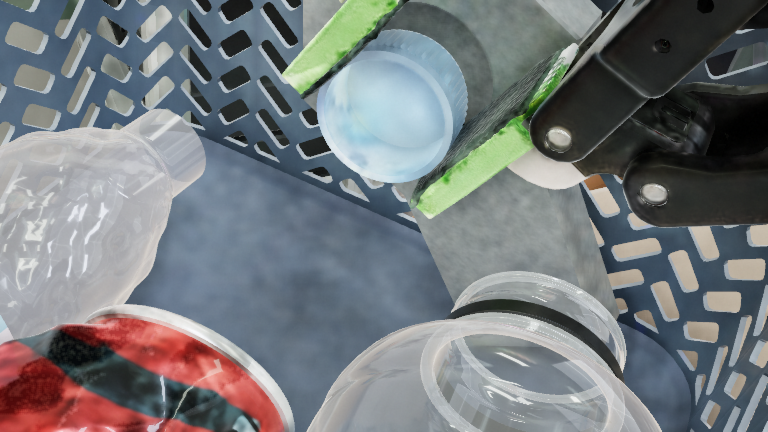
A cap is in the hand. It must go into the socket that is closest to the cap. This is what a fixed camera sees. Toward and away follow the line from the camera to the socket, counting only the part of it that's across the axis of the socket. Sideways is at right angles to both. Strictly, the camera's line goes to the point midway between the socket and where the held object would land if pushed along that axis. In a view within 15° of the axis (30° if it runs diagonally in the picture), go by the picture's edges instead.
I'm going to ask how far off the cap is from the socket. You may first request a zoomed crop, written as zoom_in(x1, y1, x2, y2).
zoom_in(300, 0, 530, 230)
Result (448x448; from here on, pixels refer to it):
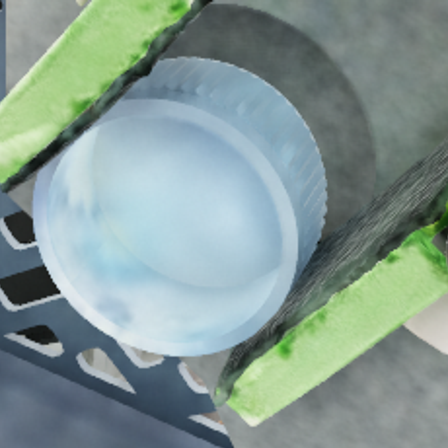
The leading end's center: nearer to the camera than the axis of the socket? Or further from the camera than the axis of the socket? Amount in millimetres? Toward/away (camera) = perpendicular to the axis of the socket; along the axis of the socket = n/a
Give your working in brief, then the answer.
Leading end at [205, 176], socket at [241, 142]
Gap along the axis ≈ 9.7 mm
Pushed straight in, it lands at [242, 141]
Its miss has a component of 1.5 px nearer to the camera
Scale that way ≈ 6.63 px/mm
Offset = 1.5 / 6.63 = 0.2 mm
Final answer: Nearer, 0.2 mm
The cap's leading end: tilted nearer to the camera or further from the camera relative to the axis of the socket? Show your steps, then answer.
Leading end at [205, 176]
10 mm back along its center line: [179, 210]
If it were straight, that would be at [164, 215]
The difference has a component of 14.0 px nearer to the camera
At about 6.75 px/mm, that's 14.0 / 6.75 = 2.1 mm
Its back end leans asin(2.1 / 10) = 12° that way, so its leading end points further from the camera
Final answer: Further
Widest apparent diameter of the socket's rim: 291 px
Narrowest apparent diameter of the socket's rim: 231 px
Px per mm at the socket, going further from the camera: 6.6
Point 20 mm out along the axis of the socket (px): [161, 218]
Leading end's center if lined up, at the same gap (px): [204, 178]
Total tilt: 13°
